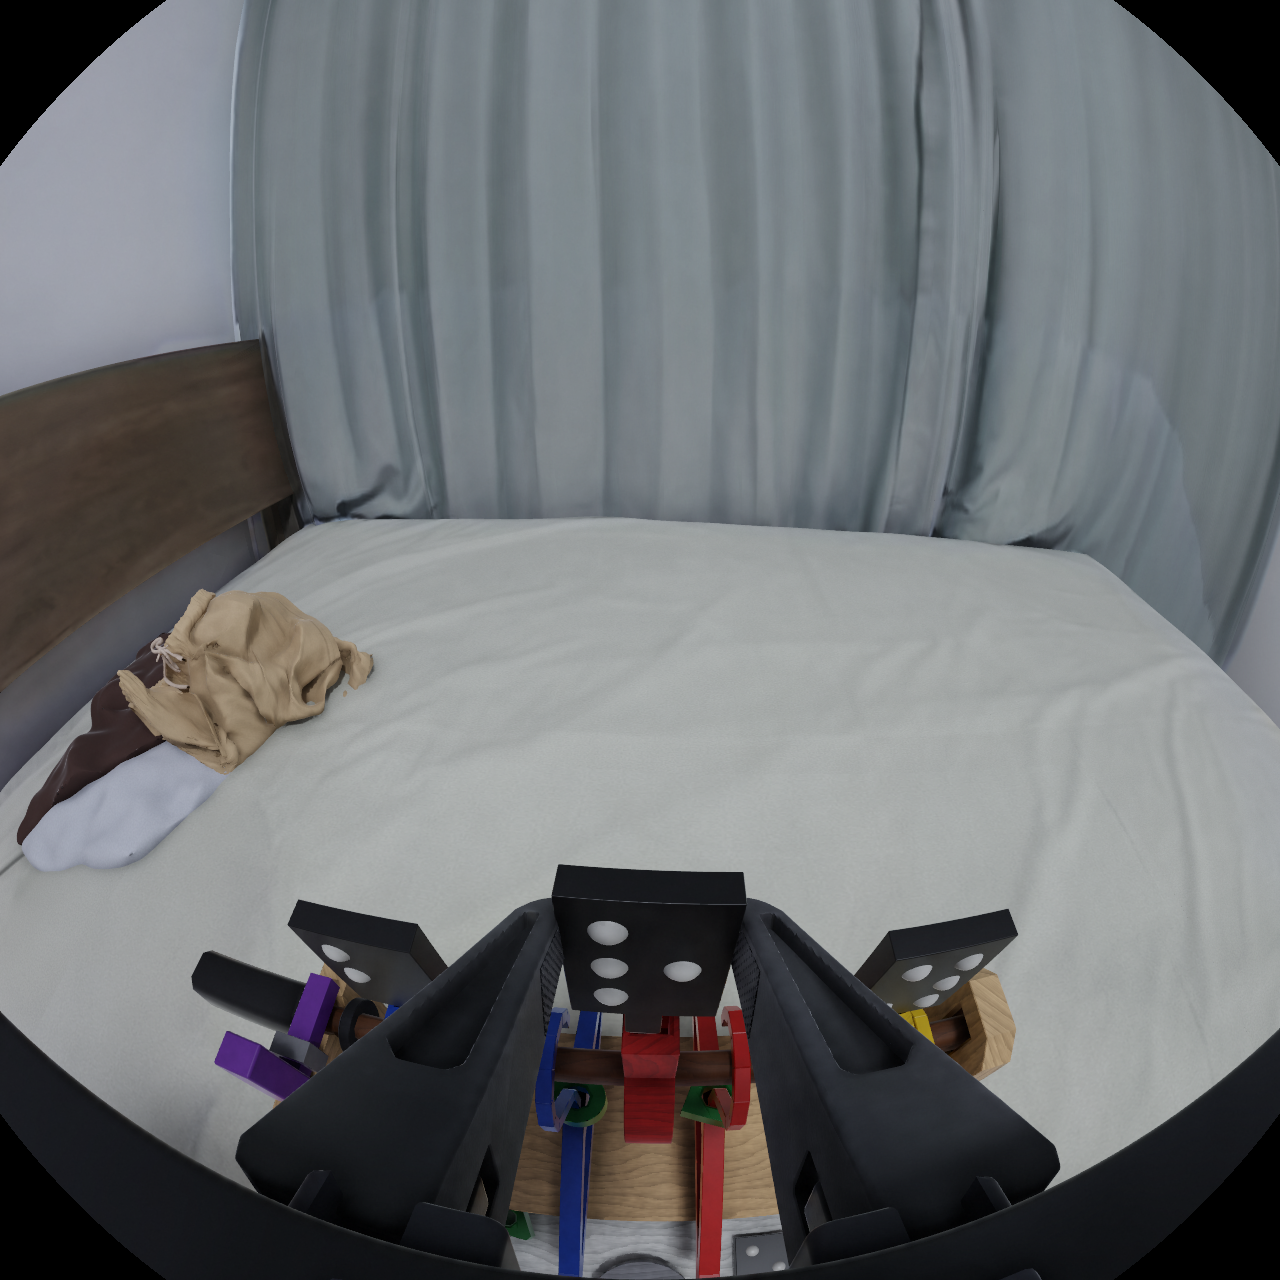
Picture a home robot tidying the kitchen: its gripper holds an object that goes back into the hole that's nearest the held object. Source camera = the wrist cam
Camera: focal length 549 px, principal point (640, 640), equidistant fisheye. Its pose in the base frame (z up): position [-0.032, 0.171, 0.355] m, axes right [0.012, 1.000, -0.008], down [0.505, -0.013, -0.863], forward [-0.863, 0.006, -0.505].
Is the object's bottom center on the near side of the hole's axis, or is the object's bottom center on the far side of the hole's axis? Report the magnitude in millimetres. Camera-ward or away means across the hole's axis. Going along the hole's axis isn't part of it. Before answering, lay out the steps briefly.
Bottom at (643, 1027), hole at (651, 1022)
Gap along the axis ≈ 7.9 mm
Pushed straight in, it lands at (643, 1037)
Its miss has a component of 15.7 px to the near side
Scale that way ≈ 3.57 px/mm
Offset = 15.7 / 3.57 = 4.4 mm
Final answer: Near side, 4.4 mm

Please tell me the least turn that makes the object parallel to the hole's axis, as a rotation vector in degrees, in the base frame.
[1, 4, 0]

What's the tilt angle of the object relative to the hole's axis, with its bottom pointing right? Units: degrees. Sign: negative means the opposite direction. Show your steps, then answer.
Bottom at (643, 1027)
50 mm back along its center line: (648, 910)
If it were straight, that would be at (641, 928)
The difference has a component of 6.8 px right
At about 6.19 px/mm, that's 6.8 / 6.19 = 1.1 mm
Its top leans asin(1.1 / 50) = 1° that way, so its bottom points left
Final answer: -1

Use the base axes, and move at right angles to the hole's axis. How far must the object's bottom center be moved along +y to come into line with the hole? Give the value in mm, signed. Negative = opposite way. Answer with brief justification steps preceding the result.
Move right ≈ 1.9 mm, along [0.03, 1.00, 0.00]
Move to the far side ≈ 4.4 mm, along [-1.00, 0.03, 0.00]
y: 1.9 × 1.0 + 4.4 × 0.03 = 2.0 mm
Final answer: +2.0

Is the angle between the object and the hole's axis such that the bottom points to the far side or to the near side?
Near side

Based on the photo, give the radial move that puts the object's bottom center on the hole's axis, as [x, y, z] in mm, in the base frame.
[-4.3, 2.0, 0.0]

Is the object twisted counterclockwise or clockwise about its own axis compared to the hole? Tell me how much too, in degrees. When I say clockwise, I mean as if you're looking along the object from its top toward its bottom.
Clockwise, 1°

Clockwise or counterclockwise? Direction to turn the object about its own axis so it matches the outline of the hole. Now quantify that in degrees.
Counterclockwise, 1°

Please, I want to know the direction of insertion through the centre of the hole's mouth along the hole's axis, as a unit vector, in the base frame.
[0.00, 0.00, -1.00]

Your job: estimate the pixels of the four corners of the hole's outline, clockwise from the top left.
(631, 1009), (671, 1009), (671, 1034), (630, 1034)

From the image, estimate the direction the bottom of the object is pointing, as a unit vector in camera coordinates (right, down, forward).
[-0.01, 0.90, 0.44]

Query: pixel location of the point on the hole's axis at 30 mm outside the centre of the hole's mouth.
(652, 974)

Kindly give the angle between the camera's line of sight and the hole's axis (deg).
20°
